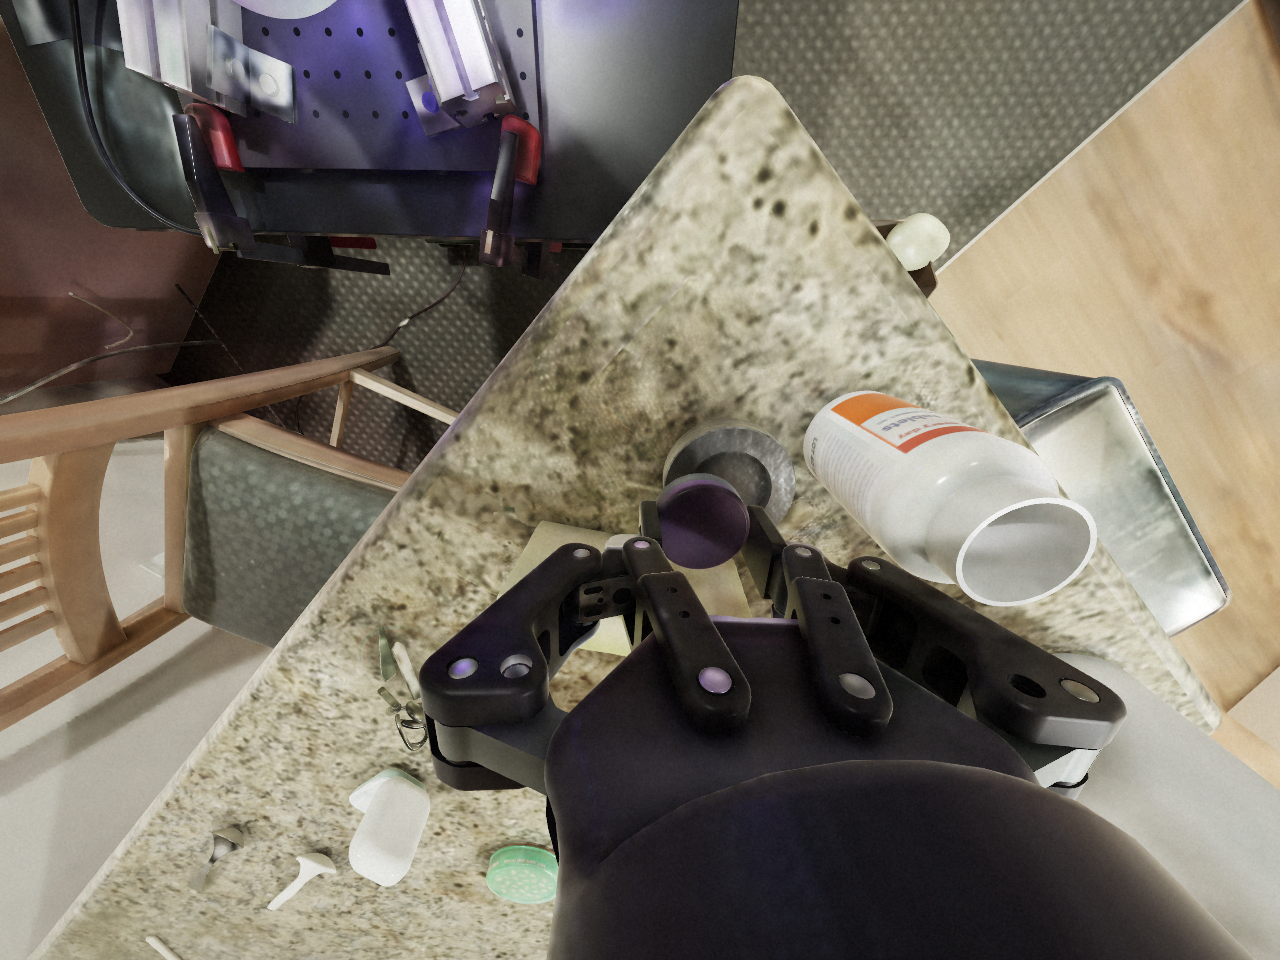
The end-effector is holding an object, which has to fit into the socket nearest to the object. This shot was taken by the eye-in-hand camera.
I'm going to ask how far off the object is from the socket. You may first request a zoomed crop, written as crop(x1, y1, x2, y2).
crop(570, 350, 830, 610)
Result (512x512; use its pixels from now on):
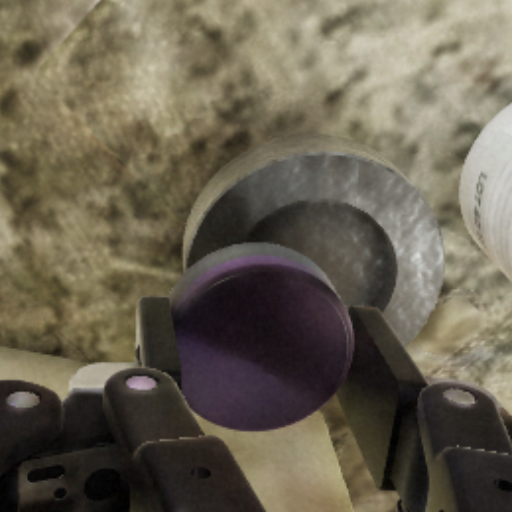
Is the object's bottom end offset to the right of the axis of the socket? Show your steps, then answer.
Leading end at x=250, y=324, socket at x=313, y=277
Gap along the axis ≈ 25.0 mm
Pushed straight in, it lands at x=240, y=277
Its miss has a component of 69.3 px to the left
Scale that way ≈ 4.05 px/mm
Offset = 69.3 / 4.05 = 17.1 mm
Final answer: No
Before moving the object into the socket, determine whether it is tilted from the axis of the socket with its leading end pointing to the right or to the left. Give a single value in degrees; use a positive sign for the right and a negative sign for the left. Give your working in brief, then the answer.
Leading end at x=250, y=324
10 mm back along its center line: x=257, y=346
If it were straight, that would be at x=254, y=347
The difference has a component of 3.2 px to the right
At about 4.79 px/mm, that's 3.2 / 4.79 = 0.7 mm
Its rear end leans asin(0.7 / 10) = 4° that way, so its leading end points to the left
Final answer: -4
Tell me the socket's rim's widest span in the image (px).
168
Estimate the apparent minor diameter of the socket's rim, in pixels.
148
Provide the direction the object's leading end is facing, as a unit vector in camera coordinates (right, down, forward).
[-0.03, -0.38, 0.93]
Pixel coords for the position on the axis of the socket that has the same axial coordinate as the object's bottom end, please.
x=331, y=324
